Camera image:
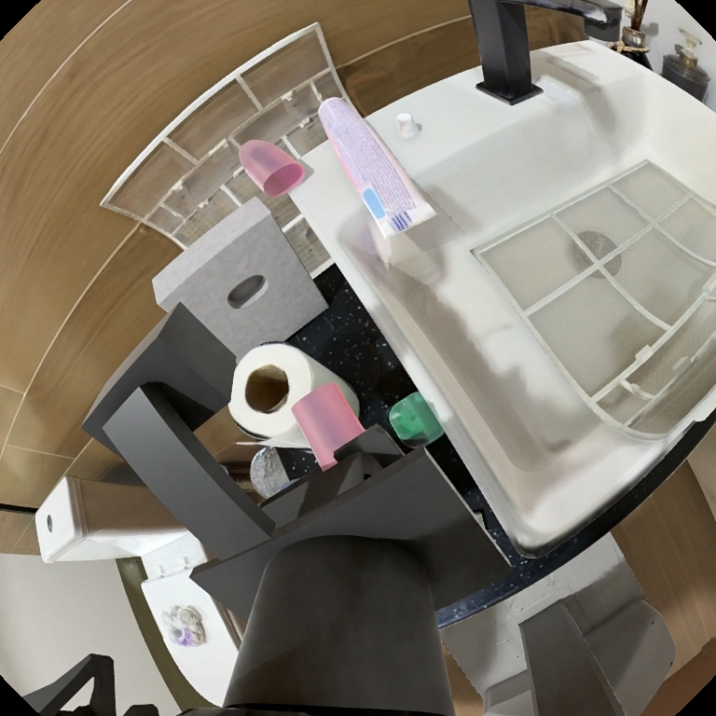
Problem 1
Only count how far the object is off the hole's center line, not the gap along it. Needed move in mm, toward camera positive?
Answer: -4.9 mm
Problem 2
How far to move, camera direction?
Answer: 4.9 mm away from the camera.
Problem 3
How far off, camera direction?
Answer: 4.9 mm too close to the camera.
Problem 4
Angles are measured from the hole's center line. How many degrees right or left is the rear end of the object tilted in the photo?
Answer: 3.5° left.
